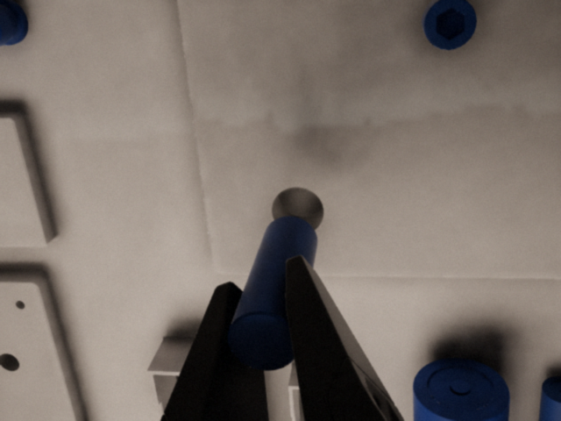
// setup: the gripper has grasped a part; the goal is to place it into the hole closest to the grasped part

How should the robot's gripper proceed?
It's lined up and straight, so slide it straight in.

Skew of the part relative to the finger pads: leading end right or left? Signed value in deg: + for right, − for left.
0.1

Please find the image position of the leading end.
(290, 239)

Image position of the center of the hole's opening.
(297, 211)

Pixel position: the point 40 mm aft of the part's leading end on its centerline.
(269, 318)

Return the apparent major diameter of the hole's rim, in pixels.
52 px

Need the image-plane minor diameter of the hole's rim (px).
46 px

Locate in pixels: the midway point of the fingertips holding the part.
(265, 281)

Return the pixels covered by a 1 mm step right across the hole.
3.1

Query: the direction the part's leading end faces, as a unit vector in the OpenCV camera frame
[0.14, -0.41, 0.90]

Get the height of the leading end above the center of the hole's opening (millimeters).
19.9 mm

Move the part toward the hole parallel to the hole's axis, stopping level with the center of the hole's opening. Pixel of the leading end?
(298, 211)

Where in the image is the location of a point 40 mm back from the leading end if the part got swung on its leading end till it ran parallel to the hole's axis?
(268, 319)

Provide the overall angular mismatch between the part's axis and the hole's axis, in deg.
0.4°
